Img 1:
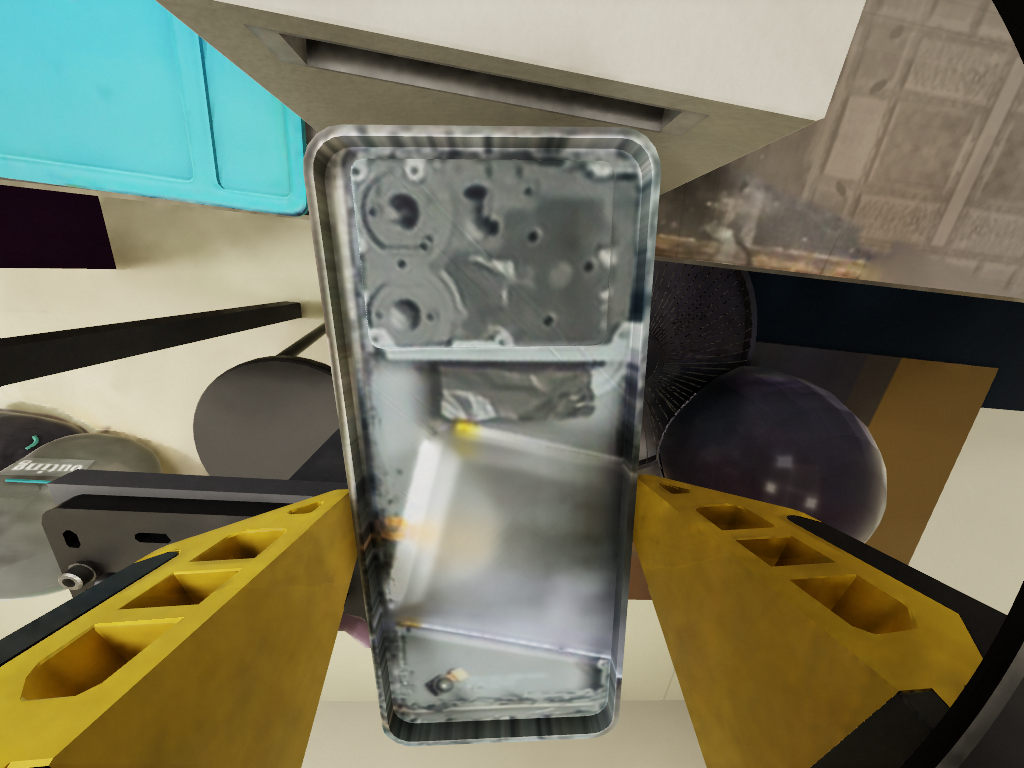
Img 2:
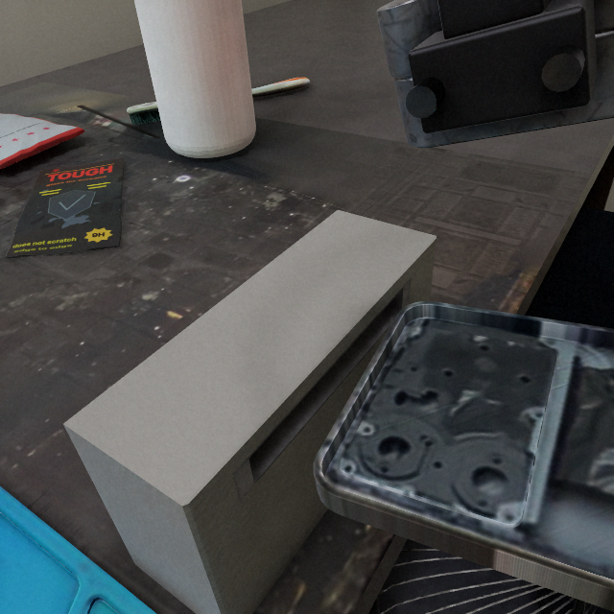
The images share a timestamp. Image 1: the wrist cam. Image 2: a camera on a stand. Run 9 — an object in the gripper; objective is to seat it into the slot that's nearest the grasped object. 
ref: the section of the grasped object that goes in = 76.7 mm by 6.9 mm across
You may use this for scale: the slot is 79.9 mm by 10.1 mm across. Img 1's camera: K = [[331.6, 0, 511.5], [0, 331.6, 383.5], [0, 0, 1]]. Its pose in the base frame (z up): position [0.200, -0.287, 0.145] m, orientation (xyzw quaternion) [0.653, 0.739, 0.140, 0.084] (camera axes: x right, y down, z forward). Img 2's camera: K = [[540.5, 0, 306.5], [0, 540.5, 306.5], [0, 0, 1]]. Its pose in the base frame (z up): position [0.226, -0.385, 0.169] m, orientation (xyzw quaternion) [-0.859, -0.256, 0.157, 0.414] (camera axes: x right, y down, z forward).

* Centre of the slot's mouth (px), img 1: [491, 88]
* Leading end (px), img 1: [486, 133]
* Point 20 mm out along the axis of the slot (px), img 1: [481, 193]
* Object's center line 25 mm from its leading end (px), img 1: [489, 255]
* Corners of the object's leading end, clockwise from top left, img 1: [318, 123], [645, 127], [632, 143], [334, 139]
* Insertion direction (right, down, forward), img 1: [0.13, -0.94, -0.31]
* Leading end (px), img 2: [363, 382]
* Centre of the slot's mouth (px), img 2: [339, 371]
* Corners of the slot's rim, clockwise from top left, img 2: [403, 287], [401, 311], [254, 483], [248, 458]
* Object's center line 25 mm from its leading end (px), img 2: [452, 403]
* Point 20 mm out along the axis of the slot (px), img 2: [401, 399]
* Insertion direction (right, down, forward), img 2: [-0.82, -0.31, 0.48]
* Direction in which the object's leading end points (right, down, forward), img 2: [-0.88, -0.16, 0.45]
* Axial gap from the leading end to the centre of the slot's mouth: 8.4 mm
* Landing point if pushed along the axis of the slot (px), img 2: [338, 371]
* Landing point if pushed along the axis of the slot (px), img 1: [490, 87]
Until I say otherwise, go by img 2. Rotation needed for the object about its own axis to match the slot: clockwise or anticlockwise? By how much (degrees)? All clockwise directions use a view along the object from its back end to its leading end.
0°
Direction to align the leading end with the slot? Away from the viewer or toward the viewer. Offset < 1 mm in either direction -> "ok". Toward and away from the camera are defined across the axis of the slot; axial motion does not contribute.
ok
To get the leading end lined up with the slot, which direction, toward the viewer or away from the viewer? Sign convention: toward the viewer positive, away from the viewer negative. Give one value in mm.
-0.3
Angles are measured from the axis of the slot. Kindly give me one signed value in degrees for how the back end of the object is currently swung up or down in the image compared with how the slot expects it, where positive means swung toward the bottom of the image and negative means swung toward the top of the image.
-10°
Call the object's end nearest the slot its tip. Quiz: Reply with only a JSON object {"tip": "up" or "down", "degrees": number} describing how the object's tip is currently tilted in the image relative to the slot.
{"tip": "down", "degrees": 10}
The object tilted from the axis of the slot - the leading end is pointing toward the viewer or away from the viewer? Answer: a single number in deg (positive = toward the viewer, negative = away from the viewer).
1
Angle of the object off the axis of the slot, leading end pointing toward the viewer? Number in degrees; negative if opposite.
1
